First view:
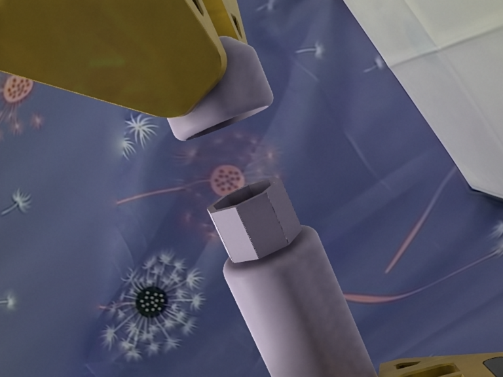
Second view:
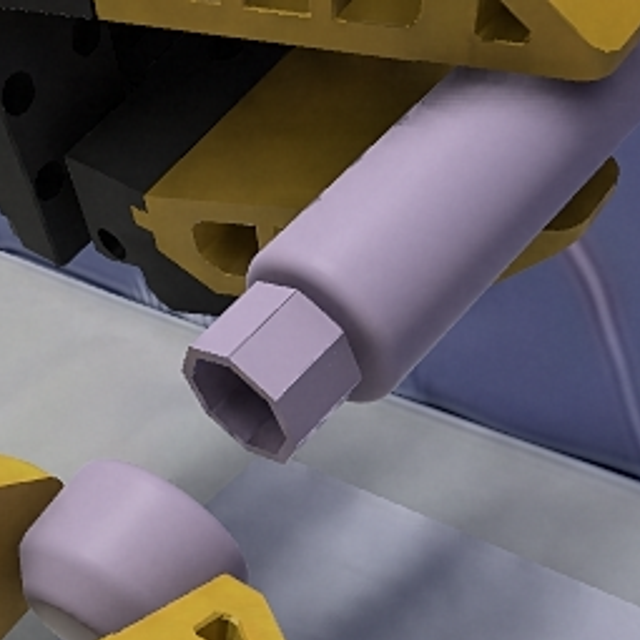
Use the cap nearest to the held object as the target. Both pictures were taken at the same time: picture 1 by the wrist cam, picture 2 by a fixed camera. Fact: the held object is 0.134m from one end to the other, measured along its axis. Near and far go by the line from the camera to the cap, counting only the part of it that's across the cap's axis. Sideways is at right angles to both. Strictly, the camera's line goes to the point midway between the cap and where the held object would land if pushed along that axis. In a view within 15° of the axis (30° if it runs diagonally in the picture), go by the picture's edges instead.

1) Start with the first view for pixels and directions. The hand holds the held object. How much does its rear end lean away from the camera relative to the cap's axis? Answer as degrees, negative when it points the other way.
7
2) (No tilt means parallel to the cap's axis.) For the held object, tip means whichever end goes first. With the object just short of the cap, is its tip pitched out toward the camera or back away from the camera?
Out toward the camera
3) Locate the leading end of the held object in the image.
(243, 194)
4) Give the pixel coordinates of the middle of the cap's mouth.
(227, 122)
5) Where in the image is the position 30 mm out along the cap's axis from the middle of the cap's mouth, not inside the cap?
(282, 257)
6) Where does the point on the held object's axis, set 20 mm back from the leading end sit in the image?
(280, 278)
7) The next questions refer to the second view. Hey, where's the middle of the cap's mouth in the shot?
(170, 522)
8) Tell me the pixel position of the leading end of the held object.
(237, 407)
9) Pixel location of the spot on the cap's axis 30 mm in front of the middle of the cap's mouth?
(320, 329)
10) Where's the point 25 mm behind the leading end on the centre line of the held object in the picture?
(377, 266)
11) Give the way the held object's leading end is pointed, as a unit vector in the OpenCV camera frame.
[-0.64, 0.70, -0.32]
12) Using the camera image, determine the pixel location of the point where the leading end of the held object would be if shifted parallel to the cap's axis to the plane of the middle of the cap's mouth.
(159, 506)
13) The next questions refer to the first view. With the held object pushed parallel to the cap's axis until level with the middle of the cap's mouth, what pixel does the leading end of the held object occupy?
(215, 127)
